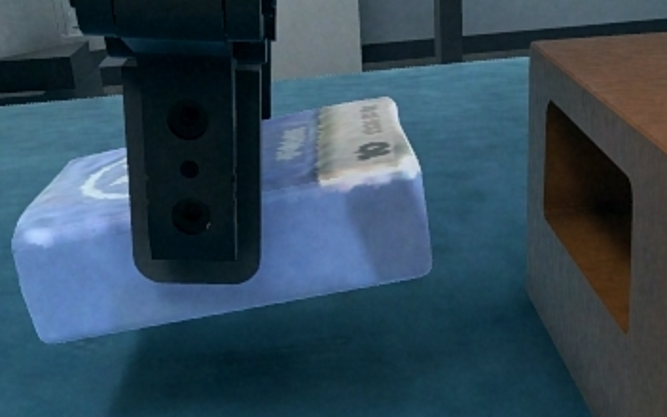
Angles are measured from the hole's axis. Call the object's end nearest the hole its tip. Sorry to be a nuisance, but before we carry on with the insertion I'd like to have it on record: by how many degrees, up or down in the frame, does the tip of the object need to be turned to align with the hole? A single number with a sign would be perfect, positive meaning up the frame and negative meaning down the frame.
-7°

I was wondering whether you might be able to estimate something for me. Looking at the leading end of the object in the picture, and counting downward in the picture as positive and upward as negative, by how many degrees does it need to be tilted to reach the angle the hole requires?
+7°

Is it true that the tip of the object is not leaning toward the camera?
No

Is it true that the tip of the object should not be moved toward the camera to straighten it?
Yes

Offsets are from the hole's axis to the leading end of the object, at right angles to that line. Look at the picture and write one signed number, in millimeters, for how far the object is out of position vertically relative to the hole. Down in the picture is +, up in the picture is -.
-7.8 mm

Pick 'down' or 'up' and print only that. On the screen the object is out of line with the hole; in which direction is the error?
up

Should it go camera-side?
Yes.

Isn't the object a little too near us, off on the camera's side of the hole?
No
